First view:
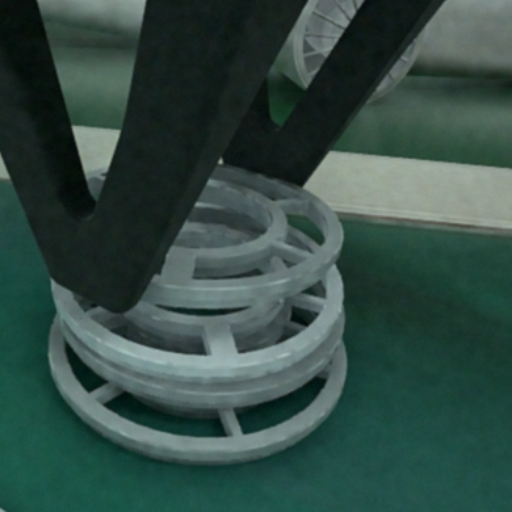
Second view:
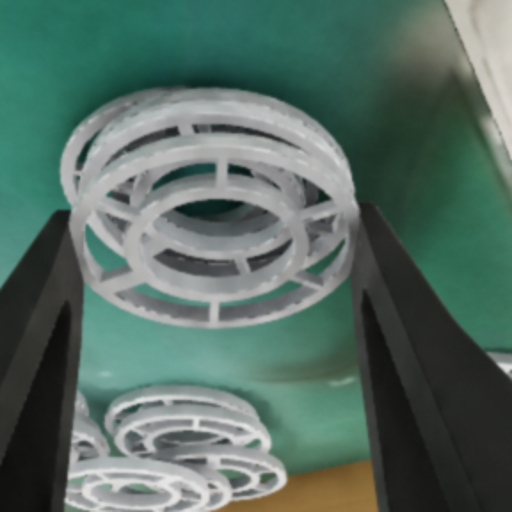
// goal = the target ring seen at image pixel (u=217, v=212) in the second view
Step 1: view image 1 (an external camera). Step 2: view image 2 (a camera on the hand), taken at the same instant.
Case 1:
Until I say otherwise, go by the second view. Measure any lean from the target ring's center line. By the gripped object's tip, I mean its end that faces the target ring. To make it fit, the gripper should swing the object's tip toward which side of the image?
Right
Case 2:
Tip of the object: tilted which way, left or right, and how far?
3.1° to the left
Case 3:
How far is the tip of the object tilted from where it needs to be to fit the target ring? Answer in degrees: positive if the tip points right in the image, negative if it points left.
-3.1°
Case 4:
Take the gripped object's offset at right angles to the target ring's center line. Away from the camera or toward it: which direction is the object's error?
Toward the camera.
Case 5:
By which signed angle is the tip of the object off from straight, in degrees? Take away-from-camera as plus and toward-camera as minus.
+3.0°
